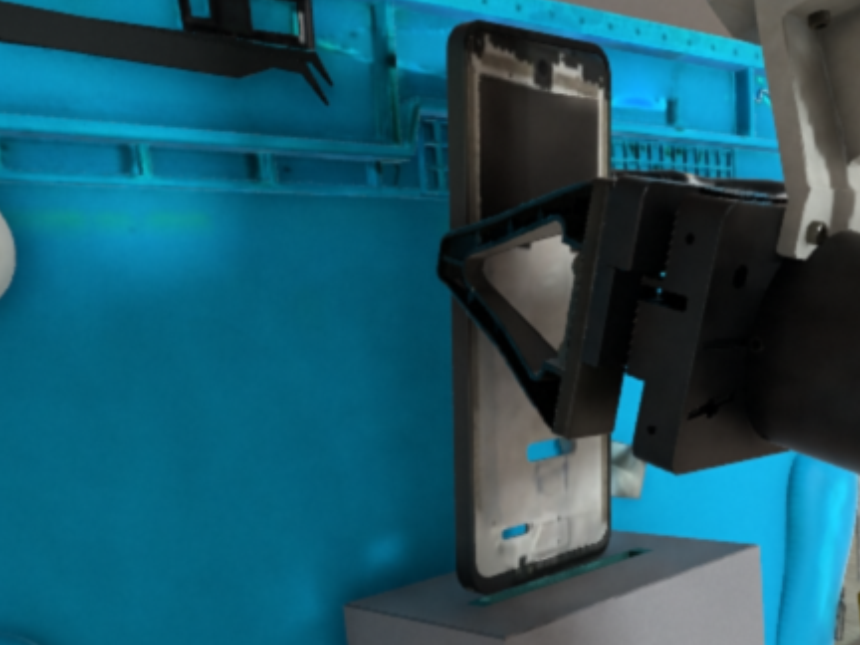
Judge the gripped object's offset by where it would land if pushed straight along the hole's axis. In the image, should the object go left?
No

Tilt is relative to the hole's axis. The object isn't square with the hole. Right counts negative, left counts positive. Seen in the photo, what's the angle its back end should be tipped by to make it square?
3.6°
